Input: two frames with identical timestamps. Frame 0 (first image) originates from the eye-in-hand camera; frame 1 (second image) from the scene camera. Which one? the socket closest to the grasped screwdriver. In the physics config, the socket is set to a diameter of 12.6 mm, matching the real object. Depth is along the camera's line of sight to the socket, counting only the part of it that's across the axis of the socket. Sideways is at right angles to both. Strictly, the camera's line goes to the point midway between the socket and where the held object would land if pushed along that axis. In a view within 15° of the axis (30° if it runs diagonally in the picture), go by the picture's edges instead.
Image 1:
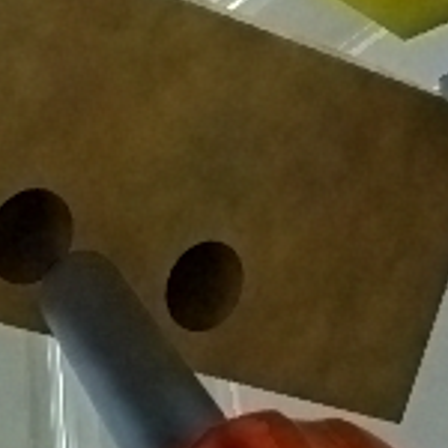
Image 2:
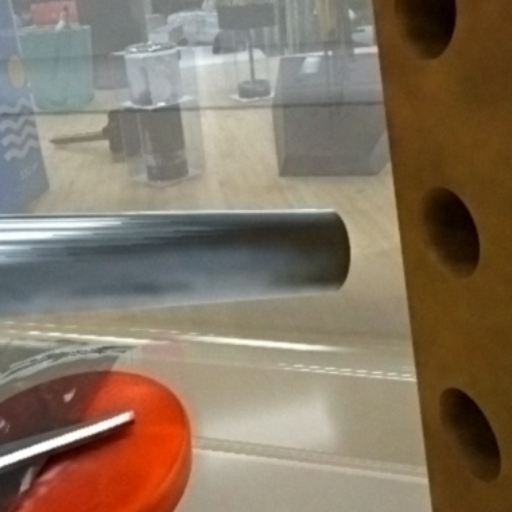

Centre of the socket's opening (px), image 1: (30, 236)
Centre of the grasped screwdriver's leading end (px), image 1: (79, 290)
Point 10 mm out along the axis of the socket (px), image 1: (65, 270)
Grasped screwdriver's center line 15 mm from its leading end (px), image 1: (119, 353)
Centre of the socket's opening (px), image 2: (446, 233)
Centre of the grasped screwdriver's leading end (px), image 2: (333, 249)
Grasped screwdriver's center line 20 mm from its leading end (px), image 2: (167, 257)
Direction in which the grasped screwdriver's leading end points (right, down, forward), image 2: [0.93, 0.02, 0.36]
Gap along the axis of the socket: 17.0 mm
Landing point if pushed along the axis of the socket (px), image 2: (445, 218)
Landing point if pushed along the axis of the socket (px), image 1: (17, 231)

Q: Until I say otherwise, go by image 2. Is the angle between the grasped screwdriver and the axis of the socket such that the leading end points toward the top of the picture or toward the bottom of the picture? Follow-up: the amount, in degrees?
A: 11.4° down

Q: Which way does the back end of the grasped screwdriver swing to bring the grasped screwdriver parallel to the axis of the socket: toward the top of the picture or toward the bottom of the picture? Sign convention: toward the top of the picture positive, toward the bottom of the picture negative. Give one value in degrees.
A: -11.4

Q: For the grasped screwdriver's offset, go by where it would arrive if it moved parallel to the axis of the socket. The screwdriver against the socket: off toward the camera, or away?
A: toward the camera

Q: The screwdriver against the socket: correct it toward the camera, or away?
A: away
